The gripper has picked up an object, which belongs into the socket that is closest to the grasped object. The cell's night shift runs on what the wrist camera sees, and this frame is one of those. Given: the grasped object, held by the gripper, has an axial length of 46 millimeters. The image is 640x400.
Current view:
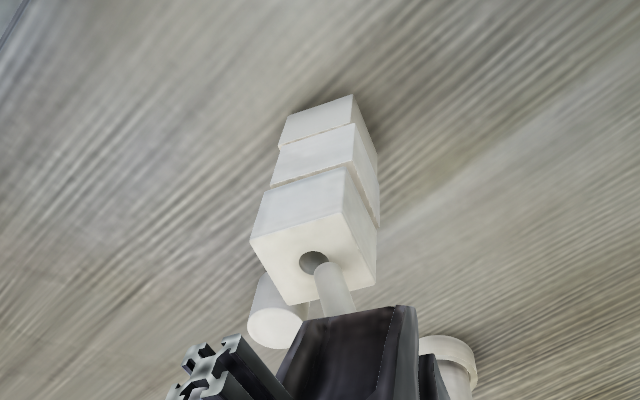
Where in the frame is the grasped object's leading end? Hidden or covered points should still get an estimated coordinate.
(327, 273)

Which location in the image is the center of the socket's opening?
(314, 263)

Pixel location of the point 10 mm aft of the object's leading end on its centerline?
(333, 293)

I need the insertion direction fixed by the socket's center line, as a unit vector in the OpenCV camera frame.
[0.09, -0.56, 0.83]

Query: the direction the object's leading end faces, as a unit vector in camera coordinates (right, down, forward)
[-0.17, -0.44, 0.88]

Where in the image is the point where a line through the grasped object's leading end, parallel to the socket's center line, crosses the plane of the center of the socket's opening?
(328, 268)

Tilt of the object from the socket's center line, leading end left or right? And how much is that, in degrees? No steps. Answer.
14° left

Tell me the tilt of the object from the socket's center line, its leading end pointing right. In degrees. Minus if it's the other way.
-14

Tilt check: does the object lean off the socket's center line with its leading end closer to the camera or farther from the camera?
Farther

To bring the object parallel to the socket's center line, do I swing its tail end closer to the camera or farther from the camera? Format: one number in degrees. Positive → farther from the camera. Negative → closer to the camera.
9

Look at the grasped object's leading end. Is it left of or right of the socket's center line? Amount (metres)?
0.004 m right

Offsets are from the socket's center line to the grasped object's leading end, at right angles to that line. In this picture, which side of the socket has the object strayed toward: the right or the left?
It has strayed toward the right.

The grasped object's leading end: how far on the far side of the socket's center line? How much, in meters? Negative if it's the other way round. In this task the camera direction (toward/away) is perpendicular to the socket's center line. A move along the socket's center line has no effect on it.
0.001

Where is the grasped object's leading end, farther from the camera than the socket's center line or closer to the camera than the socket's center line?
Farther

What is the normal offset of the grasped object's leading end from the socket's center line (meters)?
0.005
